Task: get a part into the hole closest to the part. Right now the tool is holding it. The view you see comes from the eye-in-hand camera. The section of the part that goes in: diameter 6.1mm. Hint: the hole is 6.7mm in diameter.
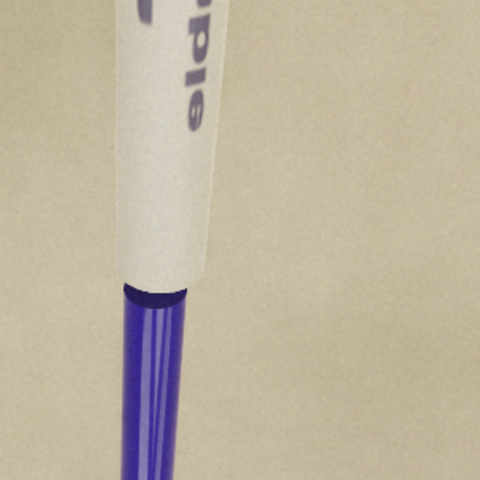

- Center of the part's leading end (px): [155, 288]
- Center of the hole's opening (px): [159, 264]
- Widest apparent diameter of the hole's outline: 74 px
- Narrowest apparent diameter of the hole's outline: 47 px
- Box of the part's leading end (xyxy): [123, 268, 187, 309]
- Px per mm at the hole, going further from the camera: 6.9
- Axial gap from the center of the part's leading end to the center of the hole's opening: 2.3 mm
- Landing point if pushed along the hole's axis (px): [156, 268]
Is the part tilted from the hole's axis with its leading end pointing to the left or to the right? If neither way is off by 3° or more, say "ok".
ok
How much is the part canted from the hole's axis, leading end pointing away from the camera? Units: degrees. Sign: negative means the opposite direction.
1.5
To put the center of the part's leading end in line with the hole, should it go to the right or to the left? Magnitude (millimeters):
0.3 mm right
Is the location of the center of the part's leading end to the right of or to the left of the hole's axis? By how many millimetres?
0.3 mm left
